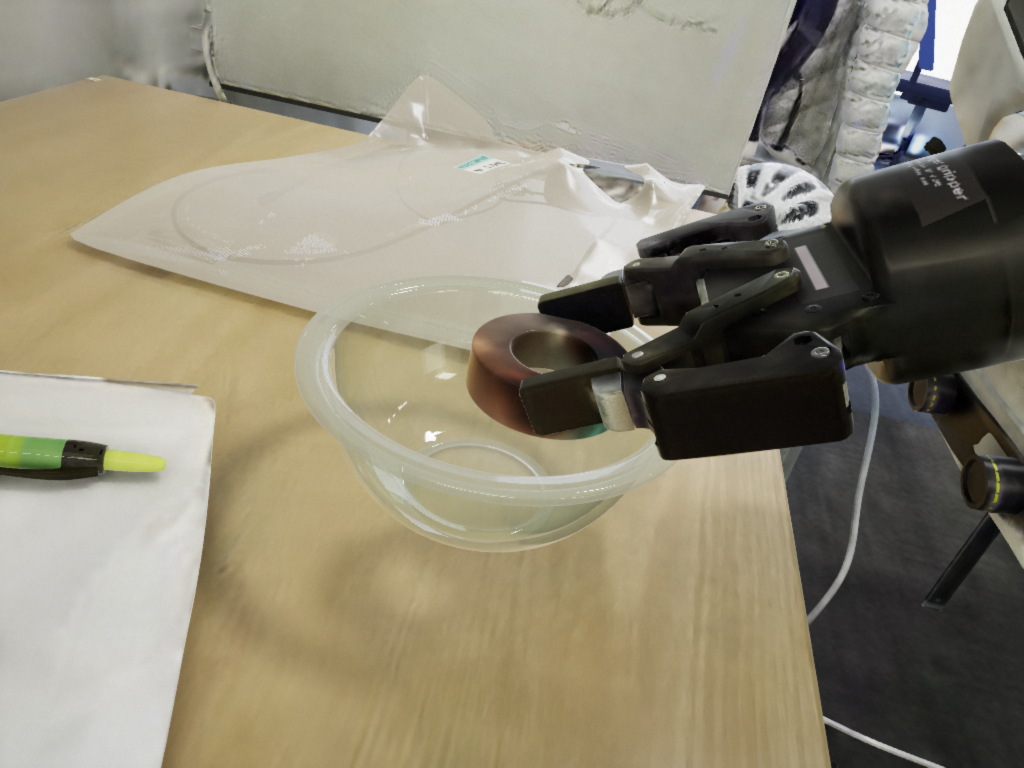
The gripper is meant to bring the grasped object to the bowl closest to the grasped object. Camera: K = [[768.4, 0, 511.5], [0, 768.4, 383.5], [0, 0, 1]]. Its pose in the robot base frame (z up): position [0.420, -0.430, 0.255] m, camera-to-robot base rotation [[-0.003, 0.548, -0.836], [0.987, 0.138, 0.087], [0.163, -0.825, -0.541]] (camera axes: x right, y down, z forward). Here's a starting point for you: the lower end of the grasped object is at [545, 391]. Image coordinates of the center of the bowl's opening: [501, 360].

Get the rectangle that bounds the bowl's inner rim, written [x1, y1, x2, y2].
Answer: [318, 278, 677, 477]
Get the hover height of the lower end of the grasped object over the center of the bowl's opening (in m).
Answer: 0.0073
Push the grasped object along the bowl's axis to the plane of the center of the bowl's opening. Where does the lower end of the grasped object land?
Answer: [541, 405]
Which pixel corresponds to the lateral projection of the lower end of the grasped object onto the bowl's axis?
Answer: [503, 346]
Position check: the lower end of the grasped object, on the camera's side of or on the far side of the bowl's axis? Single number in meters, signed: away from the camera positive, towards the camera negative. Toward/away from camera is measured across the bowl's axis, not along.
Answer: -0.0292
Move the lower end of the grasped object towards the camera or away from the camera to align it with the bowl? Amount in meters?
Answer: 0.0292 m away
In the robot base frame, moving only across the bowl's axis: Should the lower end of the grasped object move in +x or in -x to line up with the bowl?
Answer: -x
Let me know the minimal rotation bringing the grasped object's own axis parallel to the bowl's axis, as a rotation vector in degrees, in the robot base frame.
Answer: [0, 0, 0]
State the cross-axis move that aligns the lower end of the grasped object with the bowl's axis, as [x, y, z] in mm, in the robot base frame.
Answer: [-31.5, -17.6, 0.0]
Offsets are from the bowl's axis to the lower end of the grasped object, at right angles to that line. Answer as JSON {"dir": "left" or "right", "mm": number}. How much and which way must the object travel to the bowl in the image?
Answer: {"dir": "left", "mm": 21.1}
